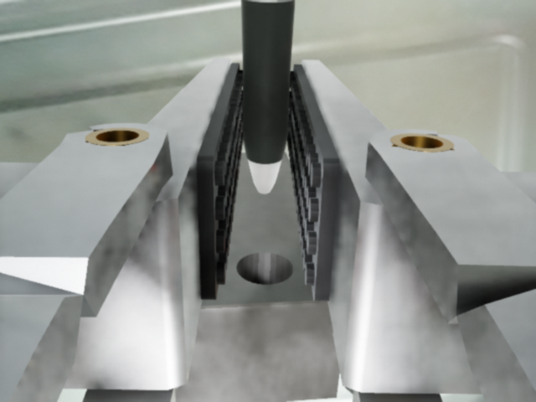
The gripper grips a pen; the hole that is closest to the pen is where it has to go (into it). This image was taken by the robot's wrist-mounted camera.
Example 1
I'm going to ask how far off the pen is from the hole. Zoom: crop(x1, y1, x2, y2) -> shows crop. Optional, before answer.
crop(80, 50, 380, 350)
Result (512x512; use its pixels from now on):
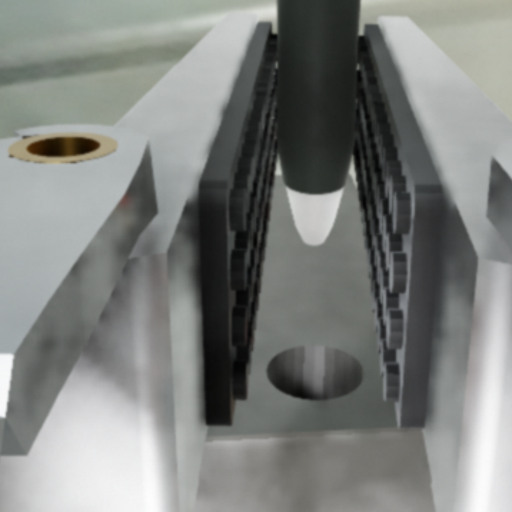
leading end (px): (313, 240)
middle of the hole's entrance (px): (315, 371)
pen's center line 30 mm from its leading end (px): (317, 49)
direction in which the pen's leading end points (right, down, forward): [-0.02, 0.87, 0.49]
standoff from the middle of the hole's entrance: 25.2 mm
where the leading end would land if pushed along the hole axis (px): (309, 377)
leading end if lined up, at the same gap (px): (320, 236)
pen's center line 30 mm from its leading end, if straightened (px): (320, 46)
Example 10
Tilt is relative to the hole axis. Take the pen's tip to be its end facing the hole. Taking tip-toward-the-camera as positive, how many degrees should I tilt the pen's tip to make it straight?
3 degrees
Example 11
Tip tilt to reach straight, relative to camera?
3° toward the camera.
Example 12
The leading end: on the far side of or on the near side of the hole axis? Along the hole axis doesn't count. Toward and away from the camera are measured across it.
near side
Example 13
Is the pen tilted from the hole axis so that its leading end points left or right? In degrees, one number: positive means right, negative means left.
1
